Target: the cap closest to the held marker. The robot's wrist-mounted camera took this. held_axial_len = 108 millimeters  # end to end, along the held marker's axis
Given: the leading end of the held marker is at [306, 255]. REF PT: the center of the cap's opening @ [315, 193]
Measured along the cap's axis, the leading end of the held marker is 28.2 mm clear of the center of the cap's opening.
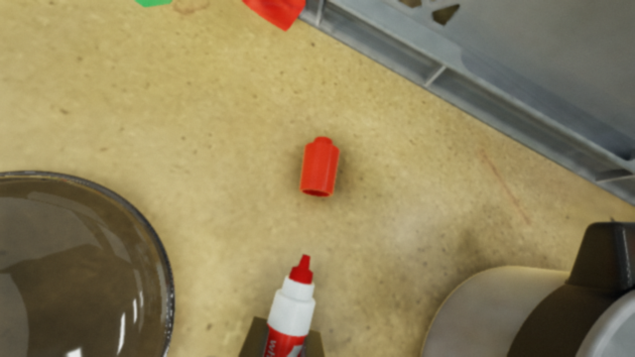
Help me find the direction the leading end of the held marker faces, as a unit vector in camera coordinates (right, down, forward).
[0.26, -0.93, 0.25]

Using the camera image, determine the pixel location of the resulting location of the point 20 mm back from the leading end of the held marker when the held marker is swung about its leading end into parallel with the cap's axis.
[299, 307]

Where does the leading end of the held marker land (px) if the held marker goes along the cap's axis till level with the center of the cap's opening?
[316, 190]

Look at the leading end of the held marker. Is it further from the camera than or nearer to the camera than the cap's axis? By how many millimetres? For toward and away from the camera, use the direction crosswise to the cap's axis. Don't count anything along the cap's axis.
Hard to tell from this view: somewhere between 13.0 mm nearer and 2.0 mm nearer. I'd look again from closer, or from another side.

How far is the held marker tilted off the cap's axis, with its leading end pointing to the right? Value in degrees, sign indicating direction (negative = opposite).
7

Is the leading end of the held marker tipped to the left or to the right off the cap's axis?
Right

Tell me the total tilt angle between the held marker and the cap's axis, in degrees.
7

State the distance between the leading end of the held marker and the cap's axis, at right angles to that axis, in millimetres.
6.6
